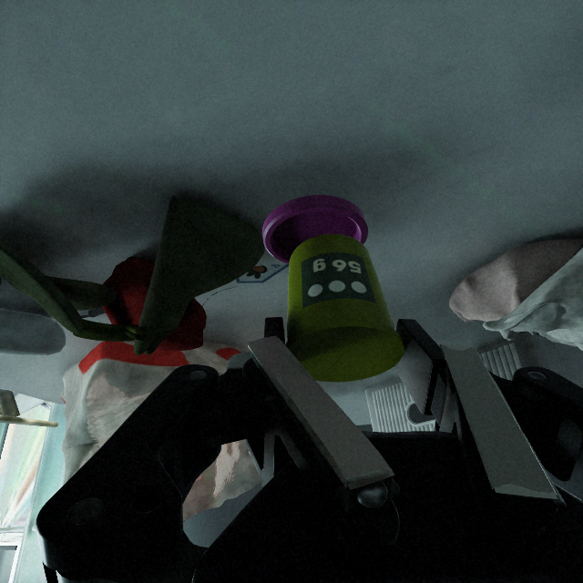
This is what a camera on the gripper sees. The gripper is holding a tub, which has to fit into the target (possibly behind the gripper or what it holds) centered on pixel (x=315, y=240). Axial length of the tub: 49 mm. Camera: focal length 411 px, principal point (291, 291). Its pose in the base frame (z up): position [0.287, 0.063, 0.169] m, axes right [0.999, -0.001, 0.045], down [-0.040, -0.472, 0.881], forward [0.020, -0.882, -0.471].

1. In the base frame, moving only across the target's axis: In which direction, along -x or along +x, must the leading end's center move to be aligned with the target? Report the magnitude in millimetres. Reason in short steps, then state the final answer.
Move right ≈ -5.3 mm, along [0.99, 0.12, 0.00]
Move to the far side ≈ 0.1 mm, along [0.12, -0.99, 0.00]
x: -5.3 × 0.99 + 0.1 × 0.12 = -5.2 mm
Answer: 5.2 mm -x
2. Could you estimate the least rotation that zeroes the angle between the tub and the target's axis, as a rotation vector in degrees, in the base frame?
[8, 1, 0]
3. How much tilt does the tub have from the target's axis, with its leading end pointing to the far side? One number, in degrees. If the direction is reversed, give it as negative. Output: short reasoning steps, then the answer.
If it were straight, the tub would be seen about 58° from end-on
It's seen about 50° from end-on
Its rear end leans 58 - 50 = 8° to the near side, so its leading end points to the far side
Answer: 8
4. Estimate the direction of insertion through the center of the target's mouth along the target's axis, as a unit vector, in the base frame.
[0.00, 0.00, -1.00]
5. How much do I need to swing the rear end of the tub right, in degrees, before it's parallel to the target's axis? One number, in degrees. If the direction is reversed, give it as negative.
0
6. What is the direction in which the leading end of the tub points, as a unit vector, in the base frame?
[0.02, -0.14, -0.99]
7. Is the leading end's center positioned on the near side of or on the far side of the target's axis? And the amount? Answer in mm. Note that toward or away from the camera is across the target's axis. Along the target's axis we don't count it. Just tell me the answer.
0.1 mm to the near side
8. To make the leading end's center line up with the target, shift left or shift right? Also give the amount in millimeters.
5.3 mm left
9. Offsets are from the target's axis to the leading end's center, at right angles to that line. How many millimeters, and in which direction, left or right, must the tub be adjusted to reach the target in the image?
5.3 mm, left
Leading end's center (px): (329, 260)
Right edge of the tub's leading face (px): (369, 257)
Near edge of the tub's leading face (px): (327, 232)
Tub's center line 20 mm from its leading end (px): (332, 296)
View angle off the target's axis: 55°
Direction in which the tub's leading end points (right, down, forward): [-0.02, -0.81, 0.59]
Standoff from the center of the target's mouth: 12.3 mm
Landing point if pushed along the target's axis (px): (326, 239)
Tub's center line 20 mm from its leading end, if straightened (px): (333, 299)
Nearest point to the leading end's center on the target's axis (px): (317, 262)
